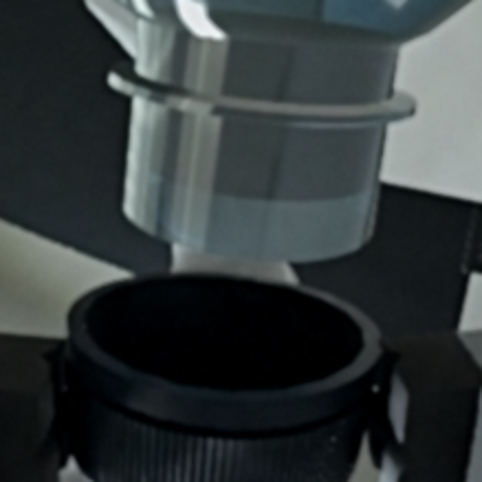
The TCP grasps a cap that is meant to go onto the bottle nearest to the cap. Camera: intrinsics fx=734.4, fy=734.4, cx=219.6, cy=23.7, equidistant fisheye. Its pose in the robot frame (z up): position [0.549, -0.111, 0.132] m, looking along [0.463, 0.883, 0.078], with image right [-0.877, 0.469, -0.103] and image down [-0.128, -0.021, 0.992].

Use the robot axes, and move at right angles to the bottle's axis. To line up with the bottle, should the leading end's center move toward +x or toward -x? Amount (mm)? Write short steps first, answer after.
Move to the right ≈ 1.4 mm, along [-0.91, 0.41, 0.00]
Move further from the camera ≈ 9.6 mm, along [0.41, 0.91, 0.00]
x: 1.4 × -0.91 + 9.6 × 0.41 = 2.7 mm
Answer: +x, 2.7 mm
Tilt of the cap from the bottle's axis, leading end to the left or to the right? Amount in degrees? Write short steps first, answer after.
Leading end at [224, 323]
10 mm back along its center line: [218, 391]
If it were straight, that would be at [216, 388]
The difference has a component of 2.1 px to the right
At about 7.81 px/mm, that's 2.1 / 7.81 = 0.3 mm
Its back end leans asin(0.3 / 10) = 2° that way, so its leading end points to the left
Answer: left, 2°
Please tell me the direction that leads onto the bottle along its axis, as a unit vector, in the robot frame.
[0.00, 0.00, -1.00]
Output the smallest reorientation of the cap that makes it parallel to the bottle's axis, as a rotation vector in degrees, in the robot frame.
[-3, 3, 0]
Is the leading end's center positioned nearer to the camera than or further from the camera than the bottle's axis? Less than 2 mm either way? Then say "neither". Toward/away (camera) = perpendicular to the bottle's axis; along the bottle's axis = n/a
nearer
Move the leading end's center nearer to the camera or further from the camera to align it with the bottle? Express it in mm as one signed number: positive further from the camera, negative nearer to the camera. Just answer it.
9.6
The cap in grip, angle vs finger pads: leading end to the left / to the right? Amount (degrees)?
right, 4°
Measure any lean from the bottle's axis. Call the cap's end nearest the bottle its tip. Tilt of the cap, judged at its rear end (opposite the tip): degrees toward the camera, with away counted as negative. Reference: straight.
4°
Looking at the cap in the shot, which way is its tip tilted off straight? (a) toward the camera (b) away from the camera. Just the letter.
b
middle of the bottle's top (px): [249, 213]
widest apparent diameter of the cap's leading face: 317 px
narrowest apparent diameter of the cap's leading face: 127 px
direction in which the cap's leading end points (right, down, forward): [0.08, -1.00, -0.01]
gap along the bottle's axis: 11.7 mm
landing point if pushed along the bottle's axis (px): [235, 237]
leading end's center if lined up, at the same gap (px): [239, 292]
